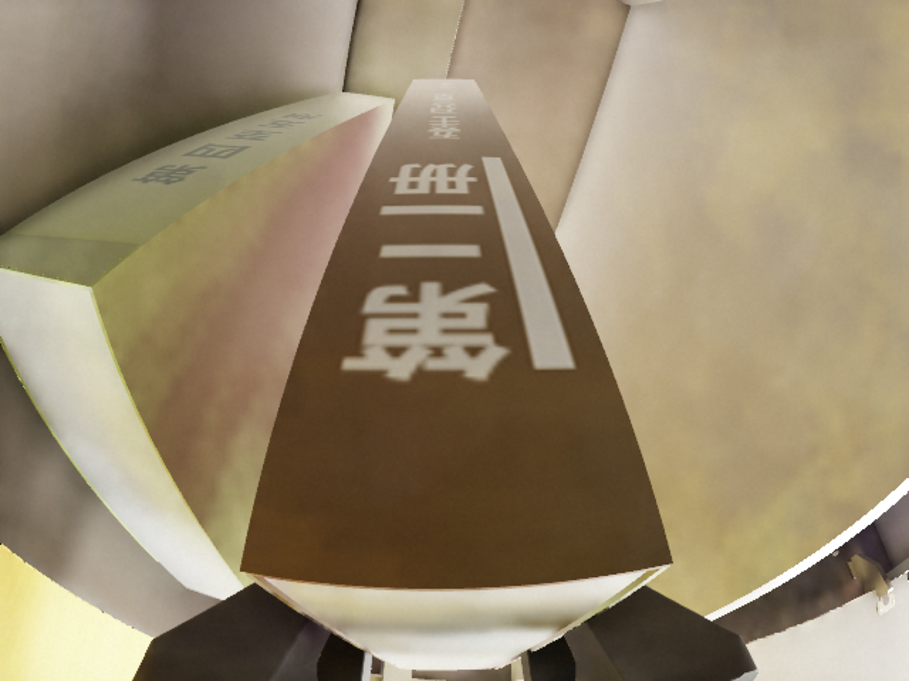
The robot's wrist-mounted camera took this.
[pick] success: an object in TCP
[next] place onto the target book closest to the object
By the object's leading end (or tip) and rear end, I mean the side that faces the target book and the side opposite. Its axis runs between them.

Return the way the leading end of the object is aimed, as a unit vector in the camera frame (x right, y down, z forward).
[-1.00, 0.01, -0.03]
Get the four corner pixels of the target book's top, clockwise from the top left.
(92, 285), (396, 97), (366, 294), (264, 623)
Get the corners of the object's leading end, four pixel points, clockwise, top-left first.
(411, 79), (417, 283), (403, 670), (223, 593)
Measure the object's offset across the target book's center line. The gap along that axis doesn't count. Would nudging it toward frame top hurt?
No
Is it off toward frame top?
No
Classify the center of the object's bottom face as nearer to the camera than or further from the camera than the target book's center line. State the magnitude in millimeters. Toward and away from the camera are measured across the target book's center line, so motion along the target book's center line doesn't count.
Unclear from this view: probably between 37.0 mm nearer and 22.0 mm nearer. I'd look again from closer, or from another side.
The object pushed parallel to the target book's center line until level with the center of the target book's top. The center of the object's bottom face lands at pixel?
(316, 295)
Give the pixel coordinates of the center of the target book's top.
(328, 292)
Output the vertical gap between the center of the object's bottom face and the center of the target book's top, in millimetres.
36.8
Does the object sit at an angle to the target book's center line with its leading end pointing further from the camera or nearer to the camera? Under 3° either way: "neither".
further
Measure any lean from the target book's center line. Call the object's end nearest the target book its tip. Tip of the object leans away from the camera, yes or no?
Yes
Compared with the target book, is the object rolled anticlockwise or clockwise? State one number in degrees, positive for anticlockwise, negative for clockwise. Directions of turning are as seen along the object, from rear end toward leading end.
6
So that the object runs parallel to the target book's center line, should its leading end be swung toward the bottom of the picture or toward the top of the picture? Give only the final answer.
up
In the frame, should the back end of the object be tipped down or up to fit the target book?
down
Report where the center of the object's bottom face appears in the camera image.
(398, 311)
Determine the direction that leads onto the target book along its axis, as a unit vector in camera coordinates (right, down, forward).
[-0.98, -0.18, -0.11]
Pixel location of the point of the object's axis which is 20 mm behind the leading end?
(445, 310)
